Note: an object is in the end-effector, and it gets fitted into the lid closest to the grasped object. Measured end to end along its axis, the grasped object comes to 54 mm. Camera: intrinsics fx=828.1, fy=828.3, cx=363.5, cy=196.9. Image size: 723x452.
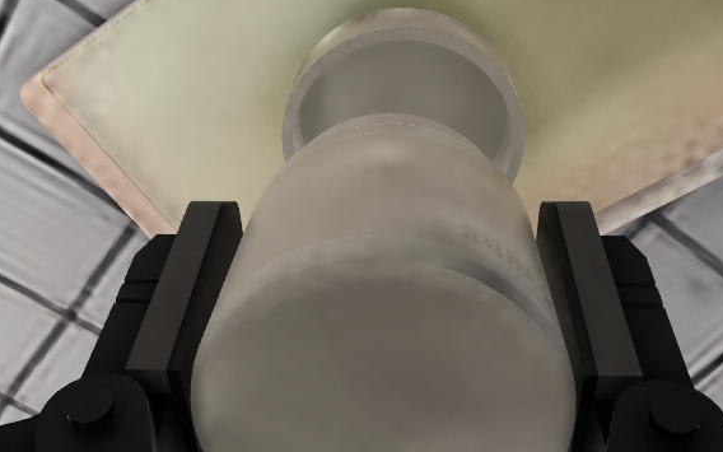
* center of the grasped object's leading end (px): (390, 223)
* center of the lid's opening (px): (402, 145)
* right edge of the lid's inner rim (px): (513, 146)
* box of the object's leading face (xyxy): [275, 113, 507, 320]
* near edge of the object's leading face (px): (392, 113)
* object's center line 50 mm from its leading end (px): (381, 404)
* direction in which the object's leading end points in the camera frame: [0.05, -0.42, 0.90]
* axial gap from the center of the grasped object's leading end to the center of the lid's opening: 1.7 cm
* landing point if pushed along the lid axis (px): (392, 177)
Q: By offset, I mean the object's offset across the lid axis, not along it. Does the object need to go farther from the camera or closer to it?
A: Closer to the camera, by 7 mm.
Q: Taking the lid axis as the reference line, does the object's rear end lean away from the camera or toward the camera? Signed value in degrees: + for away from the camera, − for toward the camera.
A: -5
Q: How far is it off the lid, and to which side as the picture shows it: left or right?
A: 2 mm to the left
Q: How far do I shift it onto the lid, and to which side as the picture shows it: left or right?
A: 2 mm to the right
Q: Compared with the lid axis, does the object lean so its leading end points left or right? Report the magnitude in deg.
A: right, 1 degree
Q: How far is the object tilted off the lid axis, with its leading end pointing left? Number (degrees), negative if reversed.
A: -1
